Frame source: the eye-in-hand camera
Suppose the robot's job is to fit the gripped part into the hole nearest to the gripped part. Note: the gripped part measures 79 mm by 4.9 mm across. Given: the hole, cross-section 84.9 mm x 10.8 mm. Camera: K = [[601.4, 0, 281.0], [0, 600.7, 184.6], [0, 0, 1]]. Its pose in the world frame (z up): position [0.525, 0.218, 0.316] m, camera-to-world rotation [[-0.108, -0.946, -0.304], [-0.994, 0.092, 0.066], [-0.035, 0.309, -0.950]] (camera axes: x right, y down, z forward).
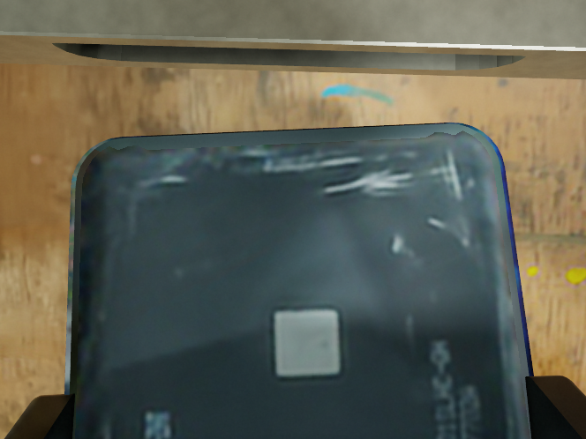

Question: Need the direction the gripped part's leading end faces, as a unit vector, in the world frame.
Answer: [0.86, -0.03, -0.52]
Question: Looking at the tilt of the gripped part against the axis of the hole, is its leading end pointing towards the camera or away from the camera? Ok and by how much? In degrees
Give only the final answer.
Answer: 9° away
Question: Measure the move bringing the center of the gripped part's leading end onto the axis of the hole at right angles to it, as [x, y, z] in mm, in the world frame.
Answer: [0.6, -0.1, 1.4]
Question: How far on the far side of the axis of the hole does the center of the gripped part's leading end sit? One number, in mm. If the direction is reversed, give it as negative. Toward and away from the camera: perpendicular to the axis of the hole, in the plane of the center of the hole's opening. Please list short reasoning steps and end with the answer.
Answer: Leading end at (286, 132), hole at (288, 58)
Gap along the axis ≈ 13.9 mm
Pushed straight in, it lands at (288, 60)
Its miss has a component of 2.3 px away from the camera
Scale that way ≈ 1.5 px/mm
Offset = 2.3 / 1.5 = 1.5 mm
Answer: 1.5
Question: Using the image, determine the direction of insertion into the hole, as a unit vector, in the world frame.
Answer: [0.92, -0.11, -0.38]
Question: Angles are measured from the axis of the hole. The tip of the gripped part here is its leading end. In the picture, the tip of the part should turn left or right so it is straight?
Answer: right
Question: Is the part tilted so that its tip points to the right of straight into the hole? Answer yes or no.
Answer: no
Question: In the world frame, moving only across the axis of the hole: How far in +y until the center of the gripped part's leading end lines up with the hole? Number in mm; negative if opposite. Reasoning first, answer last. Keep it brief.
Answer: Move right ≈ 0.0 mm, along [-0.13, -0.99, -0.02]
Move away from the camera ≈ -1.5 mm, along [-0.37, 0.07, -0.93]
y: 0.0 × -0.99 + -1.5 × 0.07 = -0.1 mm
Answer: -0.1
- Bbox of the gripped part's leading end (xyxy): [106, 121, 470, 142]
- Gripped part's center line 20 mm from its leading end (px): (292, 238)
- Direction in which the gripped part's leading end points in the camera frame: [-0.05, -0.97, 0.23]
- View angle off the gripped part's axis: 72°
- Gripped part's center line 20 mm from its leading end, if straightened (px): (284, 239)
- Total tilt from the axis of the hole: 10°
